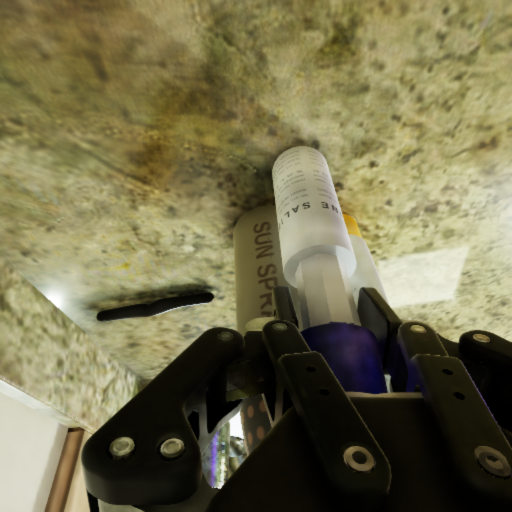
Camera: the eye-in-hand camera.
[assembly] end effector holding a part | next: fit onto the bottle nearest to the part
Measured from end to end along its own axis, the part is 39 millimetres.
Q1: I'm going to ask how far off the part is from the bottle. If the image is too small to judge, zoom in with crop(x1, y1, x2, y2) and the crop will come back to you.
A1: crop(290, 280, 420, 410)
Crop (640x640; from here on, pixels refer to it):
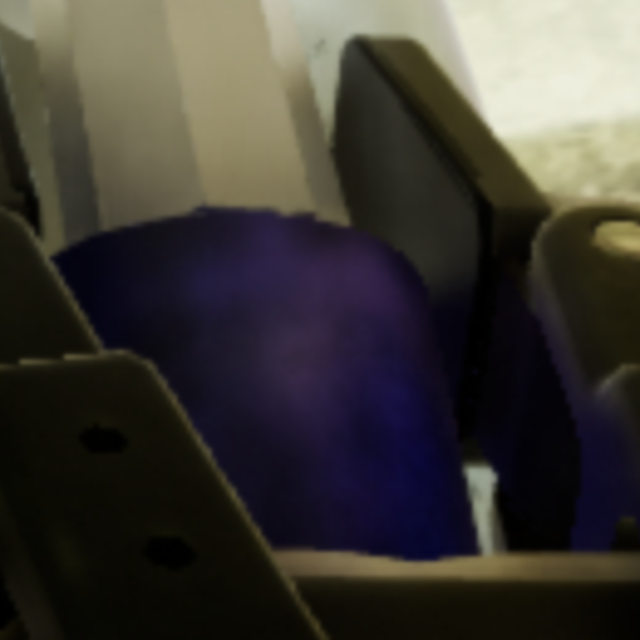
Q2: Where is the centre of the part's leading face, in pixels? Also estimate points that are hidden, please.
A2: [208, 318]
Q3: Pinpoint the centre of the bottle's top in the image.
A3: [214, 278]
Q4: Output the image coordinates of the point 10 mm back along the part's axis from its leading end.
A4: [224, 432]
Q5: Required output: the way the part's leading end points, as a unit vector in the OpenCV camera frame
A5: [0.01, -0.75, 0.66]
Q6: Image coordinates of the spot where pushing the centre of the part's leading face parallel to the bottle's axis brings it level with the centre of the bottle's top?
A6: [201, 283]
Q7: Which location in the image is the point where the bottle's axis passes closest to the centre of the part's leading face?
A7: [221, 313]
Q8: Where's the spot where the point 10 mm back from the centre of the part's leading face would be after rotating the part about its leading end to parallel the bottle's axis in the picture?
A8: [231, 432]
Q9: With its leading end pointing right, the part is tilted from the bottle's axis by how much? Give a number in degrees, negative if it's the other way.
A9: 3.3
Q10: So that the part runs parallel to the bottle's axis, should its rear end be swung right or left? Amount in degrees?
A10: right, 3.3°
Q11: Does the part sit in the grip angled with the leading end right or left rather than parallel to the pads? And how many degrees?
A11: right, 0.8°
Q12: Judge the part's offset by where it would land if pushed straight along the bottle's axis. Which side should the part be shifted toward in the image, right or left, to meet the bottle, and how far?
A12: Right, 1.1 mm
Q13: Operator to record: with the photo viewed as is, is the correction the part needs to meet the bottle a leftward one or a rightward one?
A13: Rightward
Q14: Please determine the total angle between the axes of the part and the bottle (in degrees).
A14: 3.3°
